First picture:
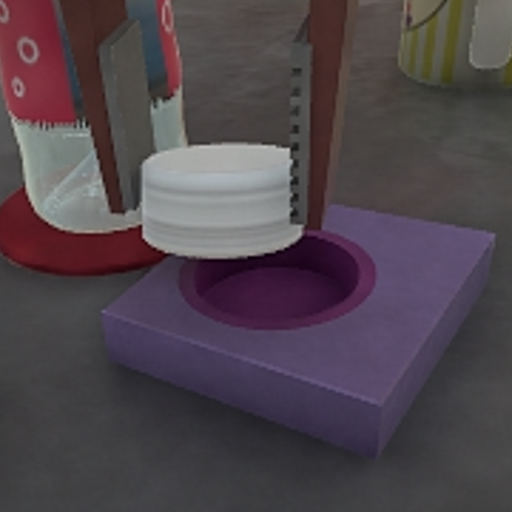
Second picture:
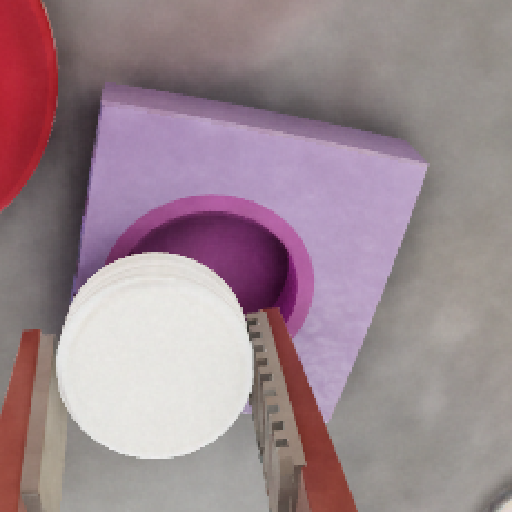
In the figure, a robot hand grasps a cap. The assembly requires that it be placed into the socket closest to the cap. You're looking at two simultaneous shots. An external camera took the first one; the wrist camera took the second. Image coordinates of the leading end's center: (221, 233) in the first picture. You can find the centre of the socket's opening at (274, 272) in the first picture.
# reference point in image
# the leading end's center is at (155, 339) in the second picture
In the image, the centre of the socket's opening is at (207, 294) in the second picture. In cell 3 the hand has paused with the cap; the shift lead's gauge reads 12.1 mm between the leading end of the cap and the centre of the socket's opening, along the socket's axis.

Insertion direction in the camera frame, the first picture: [0.14, 0.79, 0.59]
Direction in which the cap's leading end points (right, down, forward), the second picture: [0.07, -0.29, 0.96]
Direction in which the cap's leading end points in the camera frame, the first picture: [0.06, 0.91, 0.42]

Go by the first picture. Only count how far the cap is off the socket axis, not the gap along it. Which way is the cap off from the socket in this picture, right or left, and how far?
Left, 12.9 mm
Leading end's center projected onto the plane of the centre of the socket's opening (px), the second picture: (154, 309)
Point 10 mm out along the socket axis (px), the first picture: (273, 238)

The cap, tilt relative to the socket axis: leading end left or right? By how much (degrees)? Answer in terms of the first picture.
3 deg left

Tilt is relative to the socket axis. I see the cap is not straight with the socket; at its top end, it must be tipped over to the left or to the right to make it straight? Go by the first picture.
It must be tipped to the left.

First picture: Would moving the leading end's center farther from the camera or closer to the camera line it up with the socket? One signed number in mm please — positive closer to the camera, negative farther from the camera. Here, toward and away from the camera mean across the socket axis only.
0.5
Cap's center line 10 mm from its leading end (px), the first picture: (221, 194)

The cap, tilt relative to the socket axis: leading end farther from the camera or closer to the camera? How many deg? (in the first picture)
12 deg closer

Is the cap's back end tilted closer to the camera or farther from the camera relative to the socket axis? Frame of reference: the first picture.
Farther
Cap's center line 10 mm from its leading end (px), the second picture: (155, 357)
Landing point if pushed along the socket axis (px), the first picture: (223, 274)

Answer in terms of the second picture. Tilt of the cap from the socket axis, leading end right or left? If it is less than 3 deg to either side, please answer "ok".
ok
